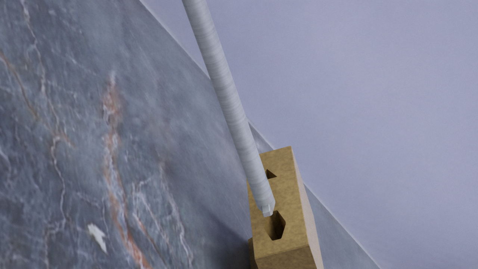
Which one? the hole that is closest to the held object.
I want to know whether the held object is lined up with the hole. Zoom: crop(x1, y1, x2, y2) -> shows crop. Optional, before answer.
crop(170, 80, 350, 260)
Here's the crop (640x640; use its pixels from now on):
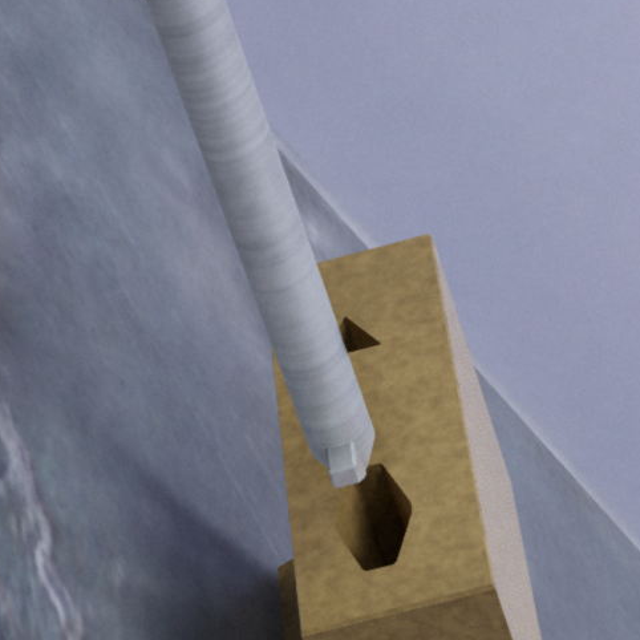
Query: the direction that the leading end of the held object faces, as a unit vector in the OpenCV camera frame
[0.27, 0.76, 0.58]
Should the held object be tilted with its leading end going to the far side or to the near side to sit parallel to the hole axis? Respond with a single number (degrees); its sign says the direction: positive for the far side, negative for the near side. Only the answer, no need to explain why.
+0.6
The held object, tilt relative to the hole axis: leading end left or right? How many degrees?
left, 0.3°
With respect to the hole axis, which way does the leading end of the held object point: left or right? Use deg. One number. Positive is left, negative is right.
+0.3
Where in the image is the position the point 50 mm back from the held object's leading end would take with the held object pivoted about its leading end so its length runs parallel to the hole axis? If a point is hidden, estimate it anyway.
[217, 98]
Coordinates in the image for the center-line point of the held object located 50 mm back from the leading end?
[219, 94]
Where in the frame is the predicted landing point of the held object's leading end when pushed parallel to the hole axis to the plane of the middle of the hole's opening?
[369, 516]
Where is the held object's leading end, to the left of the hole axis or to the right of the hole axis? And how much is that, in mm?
left, 0.3 mm
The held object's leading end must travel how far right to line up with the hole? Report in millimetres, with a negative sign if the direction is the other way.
+0.3
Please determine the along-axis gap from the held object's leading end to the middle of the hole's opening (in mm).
7.3 mm
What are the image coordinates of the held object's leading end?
[352, 468]
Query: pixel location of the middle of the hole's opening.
[372, 516]
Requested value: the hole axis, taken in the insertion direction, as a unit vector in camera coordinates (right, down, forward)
[0.28, 0.76, 0.59]
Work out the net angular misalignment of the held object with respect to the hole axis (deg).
0.7°
